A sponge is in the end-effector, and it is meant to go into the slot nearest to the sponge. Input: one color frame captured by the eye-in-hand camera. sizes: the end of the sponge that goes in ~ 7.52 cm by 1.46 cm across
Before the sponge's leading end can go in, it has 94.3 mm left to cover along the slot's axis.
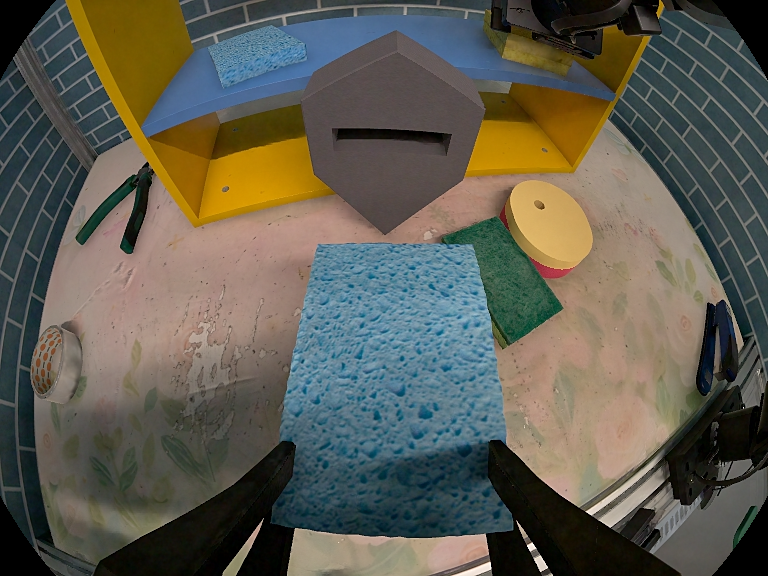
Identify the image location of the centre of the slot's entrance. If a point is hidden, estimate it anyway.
[391, 141]
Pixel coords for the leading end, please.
[395, 252]
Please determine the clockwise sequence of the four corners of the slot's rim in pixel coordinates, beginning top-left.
[331, 128], [452, 133], [446, 156], [333, 151]
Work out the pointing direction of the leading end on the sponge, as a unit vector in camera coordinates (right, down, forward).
[0.03, -0.79, 0.62]
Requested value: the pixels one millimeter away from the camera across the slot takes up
1.1
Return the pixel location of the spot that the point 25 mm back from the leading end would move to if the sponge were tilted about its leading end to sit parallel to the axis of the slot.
[395, 299]
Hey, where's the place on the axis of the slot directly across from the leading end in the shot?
[390, 256]
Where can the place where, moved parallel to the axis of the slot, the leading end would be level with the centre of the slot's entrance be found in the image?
[394, 136]
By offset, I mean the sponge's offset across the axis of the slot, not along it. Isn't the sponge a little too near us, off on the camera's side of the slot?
Yes
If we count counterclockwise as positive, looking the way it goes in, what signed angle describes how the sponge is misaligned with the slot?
4°
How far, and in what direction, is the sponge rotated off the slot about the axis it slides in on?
4 degrees counterclockwise
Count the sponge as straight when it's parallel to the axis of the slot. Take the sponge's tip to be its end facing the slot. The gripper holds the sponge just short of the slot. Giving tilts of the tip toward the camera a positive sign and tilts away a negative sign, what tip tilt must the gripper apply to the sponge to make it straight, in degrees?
+13°
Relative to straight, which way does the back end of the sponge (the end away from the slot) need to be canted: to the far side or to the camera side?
Far side
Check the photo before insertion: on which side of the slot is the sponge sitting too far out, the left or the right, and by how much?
The right, 2 mm
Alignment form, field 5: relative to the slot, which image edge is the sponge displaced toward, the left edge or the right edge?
Right edge
